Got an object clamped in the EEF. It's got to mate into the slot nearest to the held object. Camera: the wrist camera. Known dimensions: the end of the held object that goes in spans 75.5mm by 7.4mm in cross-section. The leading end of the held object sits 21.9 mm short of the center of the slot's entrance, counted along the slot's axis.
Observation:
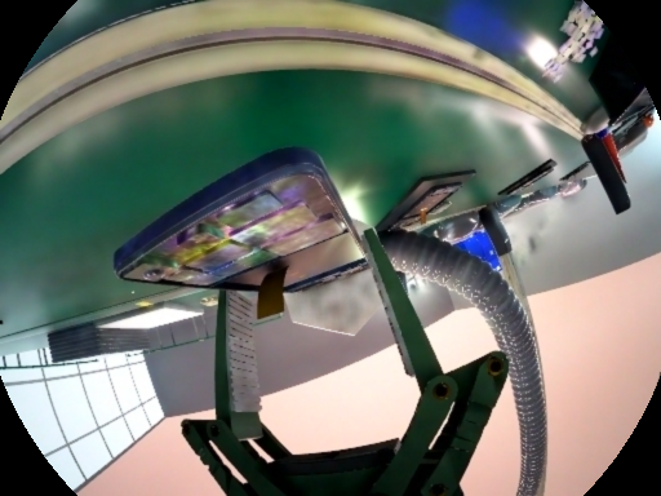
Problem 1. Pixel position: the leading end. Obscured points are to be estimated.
(329, 276)
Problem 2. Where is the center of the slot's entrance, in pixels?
(333, 275)
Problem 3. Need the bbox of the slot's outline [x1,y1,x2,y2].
[293, 255, 374, 293]
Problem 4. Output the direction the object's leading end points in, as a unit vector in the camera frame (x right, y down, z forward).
[0.22, 0.18, 0.96]
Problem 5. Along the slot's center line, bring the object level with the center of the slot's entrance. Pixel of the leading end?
(332, 278)
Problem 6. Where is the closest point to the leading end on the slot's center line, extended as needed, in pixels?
(330, 273)
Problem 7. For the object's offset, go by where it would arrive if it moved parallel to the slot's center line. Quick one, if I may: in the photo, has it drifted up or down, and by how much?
Down, 2.7 mm
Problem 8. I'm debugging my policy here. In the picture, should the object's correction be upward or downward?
Upward
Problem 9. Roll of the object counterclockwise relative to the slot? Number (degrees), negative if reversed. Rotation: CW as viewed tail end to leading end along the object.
0
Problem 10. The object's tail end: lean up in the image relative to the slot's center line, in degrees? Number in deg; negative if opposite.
0
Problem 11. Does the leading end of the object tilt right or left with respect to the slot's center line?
Right
